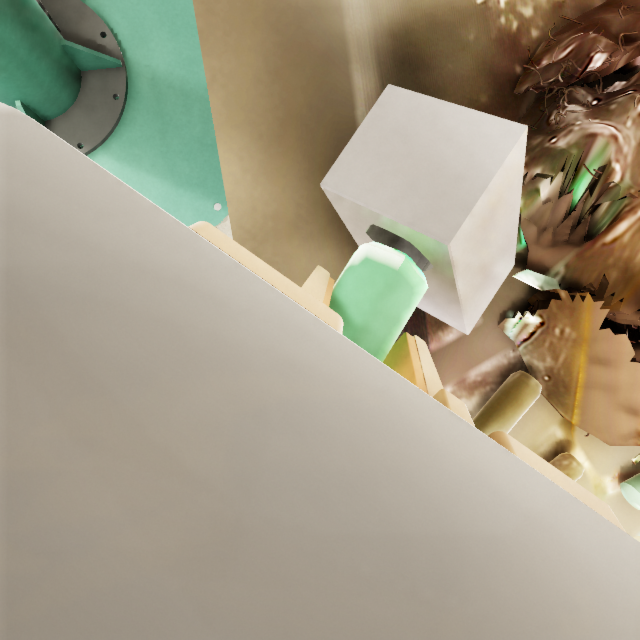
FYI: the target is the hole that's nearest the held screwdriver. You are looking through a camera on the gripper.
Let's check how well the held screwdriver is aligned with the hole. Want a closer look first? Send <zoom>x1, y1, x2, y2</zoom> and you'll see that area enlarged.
<zoom>300, 150, 500, 350</zoom>
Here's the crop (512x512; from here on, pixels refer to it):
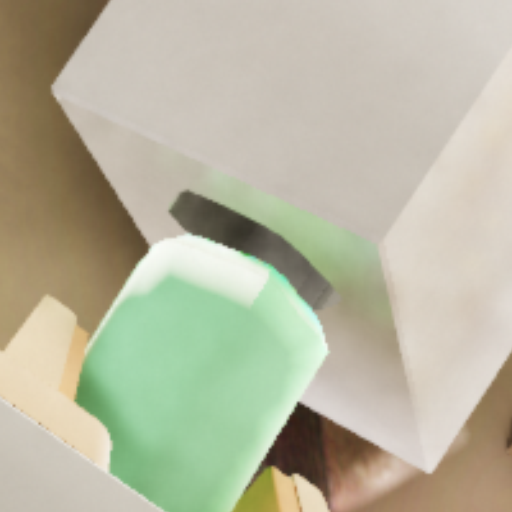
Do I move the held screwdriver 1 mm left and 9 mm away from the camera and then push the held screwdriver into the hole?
Not yet. Tilt the held screwdriver's back end 11 degrees away from the camera, pivoting on its leading end. Then make that move, and slide it straight in.
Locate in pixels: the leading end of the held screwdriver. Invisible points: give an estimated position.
(243, 286)
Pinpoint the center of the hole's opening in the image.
(251, 253)
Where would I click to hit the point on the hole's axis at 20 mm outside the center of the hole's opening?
(160, 388)
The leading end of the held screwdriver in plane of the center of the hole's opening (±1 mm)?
No
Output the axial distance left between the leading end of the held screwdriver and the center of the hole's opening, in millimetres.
6 mm
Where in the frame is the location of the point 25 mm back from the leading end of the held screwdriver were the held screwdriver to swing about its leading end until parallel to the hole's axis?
(121, 469)
